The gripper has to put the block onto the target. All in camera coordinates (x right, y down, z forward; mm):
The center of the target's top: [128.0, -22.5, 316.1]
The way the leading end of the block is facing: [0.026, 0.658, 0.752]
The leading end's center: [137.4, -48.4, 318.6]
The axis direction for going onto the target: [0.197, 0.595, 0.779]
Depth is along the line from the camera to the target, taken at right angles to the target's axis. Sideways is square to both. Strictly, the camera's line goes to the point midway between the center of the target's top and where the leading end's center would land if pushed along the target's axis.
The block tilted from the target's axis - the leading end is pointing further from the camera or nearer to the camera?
Nearer
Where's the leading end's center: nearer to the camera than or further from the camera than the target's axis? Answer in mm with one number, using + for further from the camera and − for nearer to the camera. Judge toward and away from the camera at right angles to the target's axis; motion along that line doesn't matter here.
24.9
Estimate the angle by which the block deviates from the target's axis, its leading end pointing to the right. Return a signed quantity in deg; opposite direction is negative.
-8
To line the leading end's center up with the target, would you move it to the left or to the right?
Left
